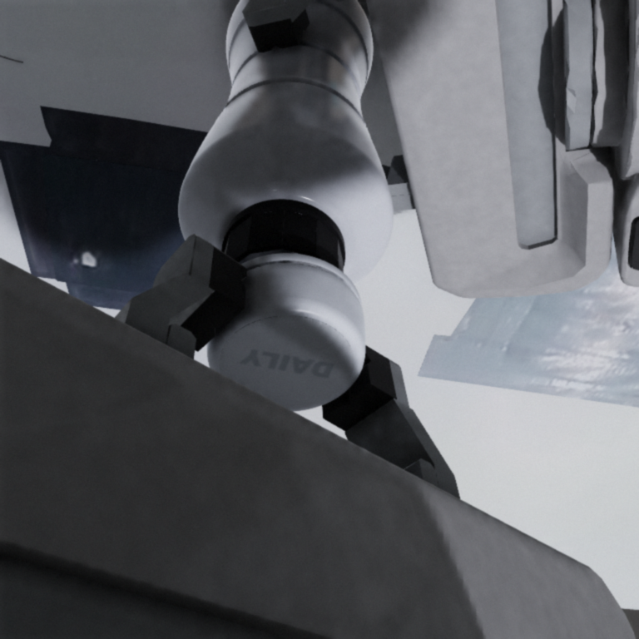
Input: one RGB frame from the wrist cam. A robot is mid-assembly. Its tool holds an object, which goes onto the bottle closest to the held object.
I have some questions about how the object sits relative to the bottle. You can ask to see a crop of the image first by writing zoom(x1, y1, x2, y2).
zoom(170, 180, 410, 420)
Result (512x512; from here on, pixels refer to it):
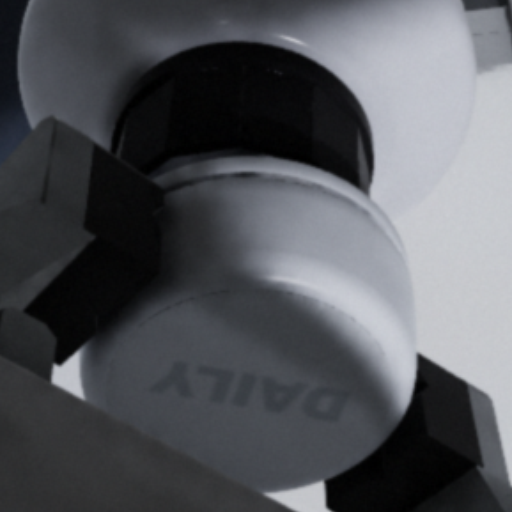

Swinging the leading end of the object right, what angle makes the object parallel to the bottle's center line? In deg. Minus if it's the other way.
3

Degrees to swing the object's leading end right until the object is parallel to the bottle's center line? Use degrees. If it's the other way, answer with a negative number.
3

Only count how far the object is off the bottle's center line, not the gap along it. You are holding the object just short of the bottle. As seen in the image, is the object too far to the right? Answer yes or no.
Yes

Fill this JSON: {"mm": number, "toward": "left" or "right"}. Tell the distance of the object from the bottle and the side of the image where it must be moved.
{"mm": 1.8, "toward": "left"}

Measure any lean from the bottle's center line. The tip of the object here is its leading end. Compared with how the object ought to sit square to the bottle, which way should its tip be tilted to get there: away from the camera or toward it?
Toward it

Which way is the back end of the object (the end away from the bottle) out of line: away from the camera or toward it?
Toward it
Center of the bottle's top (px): [236, 244]
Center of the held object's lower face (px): [247, 286]
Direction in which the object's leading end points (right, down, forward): [-0.05, -0.67, 0.74]
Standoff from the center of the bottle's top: 7.1 mm
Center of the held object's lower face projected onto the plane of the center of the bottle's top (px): [250, 246]
